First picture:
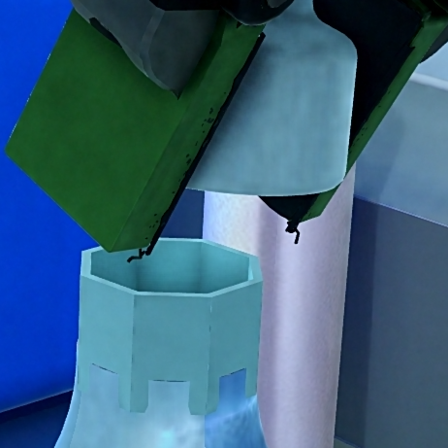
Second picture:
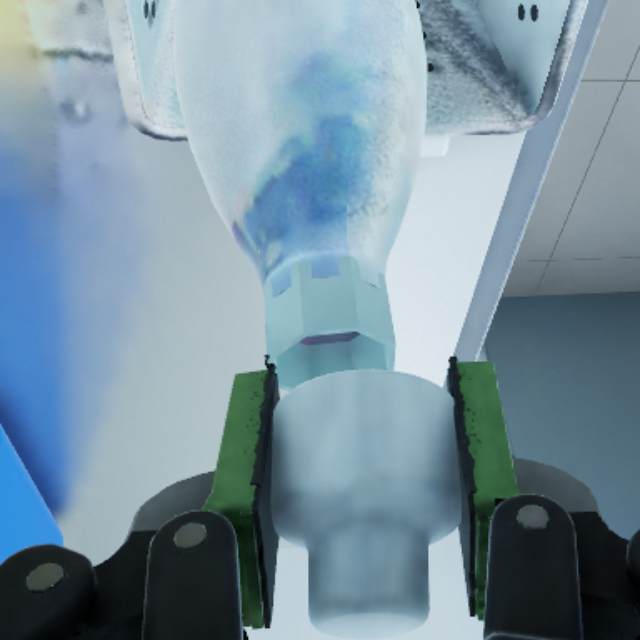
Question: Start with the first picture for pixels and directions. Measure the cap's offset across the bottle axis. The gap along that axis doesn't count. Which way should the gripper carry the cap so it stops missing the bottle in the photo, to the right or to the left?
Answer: It should carry it to the left.

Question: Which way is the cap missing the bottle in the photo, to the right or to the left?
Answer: It's missing it to the right.

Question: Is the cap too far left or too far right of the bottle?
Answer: right

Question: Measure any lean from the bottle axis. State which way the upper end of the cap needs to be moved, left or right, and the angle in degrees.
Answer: Left, 3 degrees

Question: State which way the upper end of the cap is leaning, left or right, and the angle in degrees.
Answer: Right, 3 degrees

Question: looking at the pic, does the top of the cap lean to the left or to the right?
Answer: right

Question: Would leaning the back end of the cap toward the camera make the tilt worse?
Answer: No

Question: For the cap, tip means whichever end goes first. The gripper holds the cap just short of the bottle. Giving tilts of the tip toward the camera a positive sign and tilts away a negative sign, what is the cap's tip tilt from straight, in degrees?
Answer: +5°

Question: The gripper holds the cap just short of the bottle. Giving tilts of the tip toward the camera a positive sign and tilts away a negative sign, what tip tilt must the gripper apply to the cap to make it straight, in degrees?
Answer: -5°

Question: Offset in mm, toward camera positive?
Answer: 12.8 mm

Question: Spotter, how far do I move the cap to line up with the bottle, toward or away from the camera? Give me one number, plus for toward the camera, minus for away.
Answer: -12.8 mm

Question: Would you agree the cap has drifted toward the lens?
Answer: Yes
